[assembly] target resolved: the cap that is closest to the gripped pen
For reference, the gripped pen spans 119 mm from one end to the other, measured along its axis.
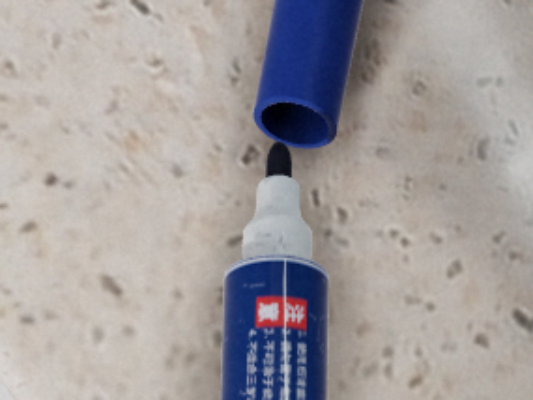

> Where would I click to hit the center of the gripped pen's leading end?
(279, 143)
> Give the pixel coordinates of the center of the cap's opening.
(294, 125)
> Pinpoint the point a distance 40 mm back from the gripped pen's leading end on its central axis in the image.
(274, 371)
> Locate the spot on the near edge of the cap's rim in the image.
(299, 105)
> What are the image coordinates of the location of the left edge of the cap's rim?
(261, 116)
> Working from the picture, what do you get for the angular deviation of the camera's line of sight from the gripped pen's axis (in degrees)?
55 degrees
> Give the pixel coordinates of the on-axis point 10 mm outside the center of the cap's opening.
(283, 184)
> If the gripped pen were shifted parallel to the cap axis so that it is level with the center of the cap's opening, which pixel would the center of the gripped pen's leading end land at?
(285, 110)
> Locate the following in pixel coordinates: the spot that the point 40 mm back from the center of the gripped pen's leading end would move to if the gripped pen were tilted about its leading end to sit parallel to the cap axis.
(235, 374)
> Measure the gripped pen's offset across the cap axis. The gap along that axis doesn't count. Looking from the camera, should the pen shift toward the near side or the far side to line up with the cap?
Far side
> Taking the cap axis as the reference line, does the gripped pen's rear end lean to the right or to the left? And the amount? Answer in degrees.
Right, 10 degrees
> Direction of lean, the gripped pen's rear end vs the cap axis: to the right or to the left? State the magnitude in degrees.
Right, 10 degrees
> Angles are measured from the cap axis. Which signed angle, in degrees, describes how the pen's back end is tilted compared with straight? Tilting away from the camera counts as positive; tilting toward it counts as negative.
-10°
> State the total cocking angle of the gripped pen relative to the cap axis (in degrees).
14 degrees
